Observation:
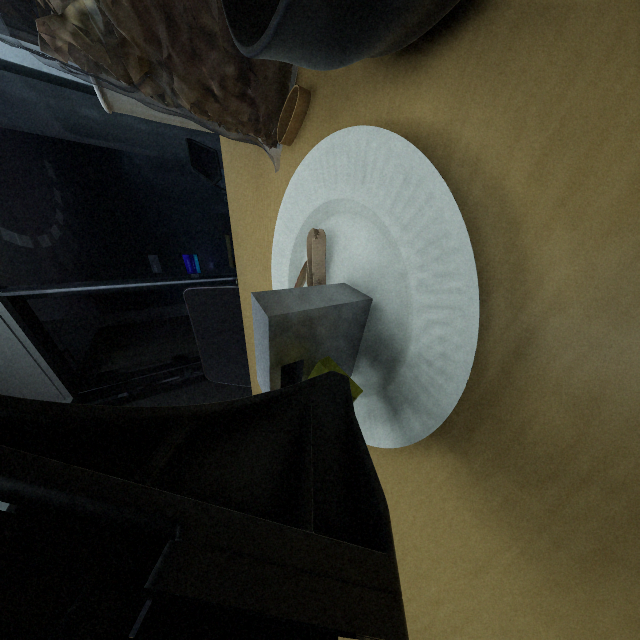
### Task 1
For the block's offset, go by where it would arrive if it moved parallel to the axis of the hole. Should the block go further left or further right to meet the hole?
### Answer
left

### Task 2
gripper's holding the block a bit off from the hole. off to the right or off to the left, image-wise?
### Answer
to the right

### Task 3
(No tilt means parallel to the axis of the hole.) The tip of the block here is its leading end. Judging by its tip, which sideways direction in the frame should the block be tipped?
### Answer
Right

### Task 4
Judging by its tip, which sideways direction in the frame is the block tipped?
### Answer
Left

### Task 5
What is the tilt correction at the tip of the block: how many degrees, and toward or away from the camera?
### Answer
18° away from the camera

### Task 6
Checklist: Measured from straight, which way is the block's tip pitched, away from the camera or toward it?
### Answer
The tip is pitched 18° toward the camera.
